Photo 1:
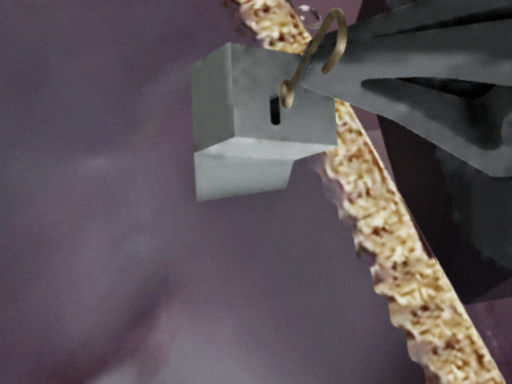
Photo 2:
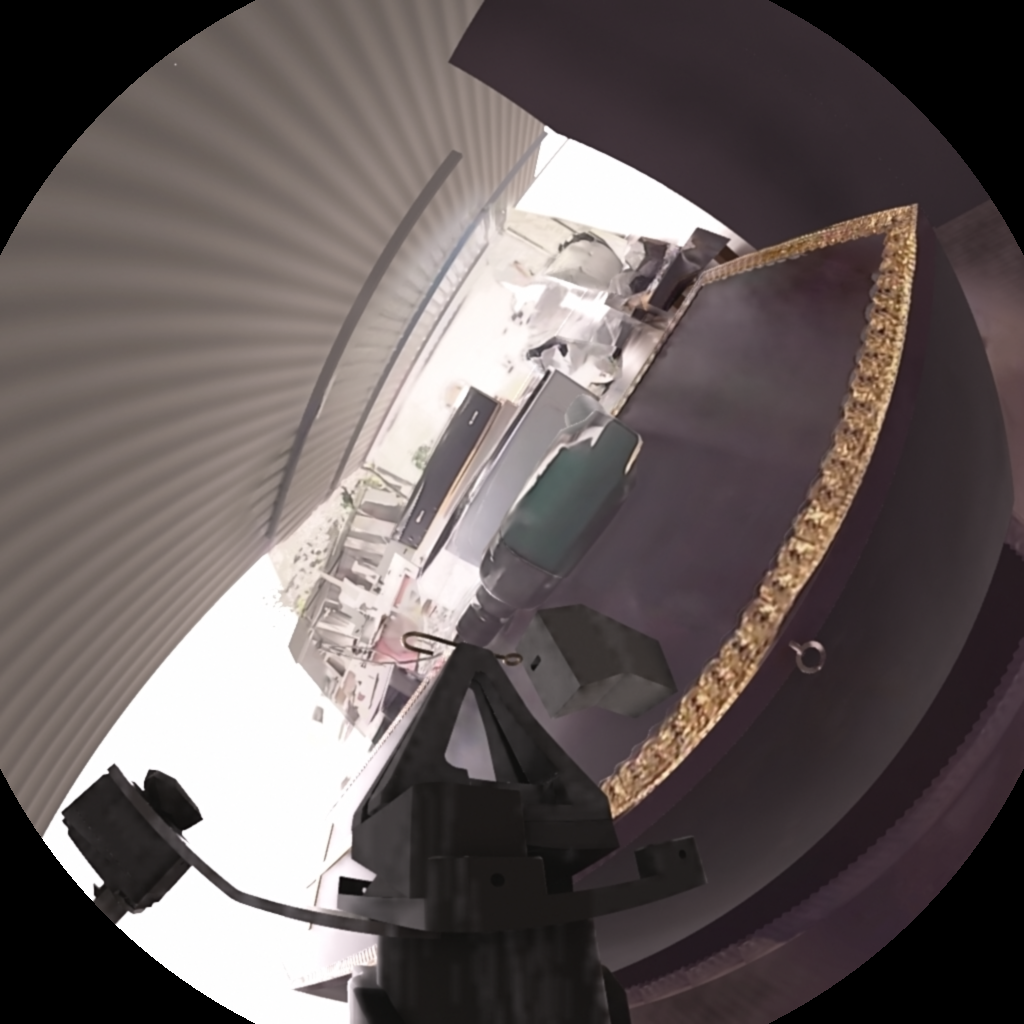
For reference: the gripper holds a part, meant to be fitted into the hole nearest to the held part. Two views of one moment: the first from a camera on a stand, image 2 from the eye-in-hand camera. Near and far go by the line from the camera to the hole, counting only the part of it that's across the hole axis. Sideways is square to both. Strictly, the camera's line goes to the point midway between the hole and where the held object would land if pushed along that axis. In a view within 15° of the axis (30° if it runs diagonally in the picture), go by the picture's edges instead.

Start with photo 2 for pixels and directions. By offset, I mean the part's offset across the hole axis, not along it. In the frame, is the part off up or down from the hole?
up

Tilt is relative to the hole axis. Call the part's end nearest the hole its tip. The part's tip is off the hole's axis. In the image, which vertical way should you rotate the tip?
Up
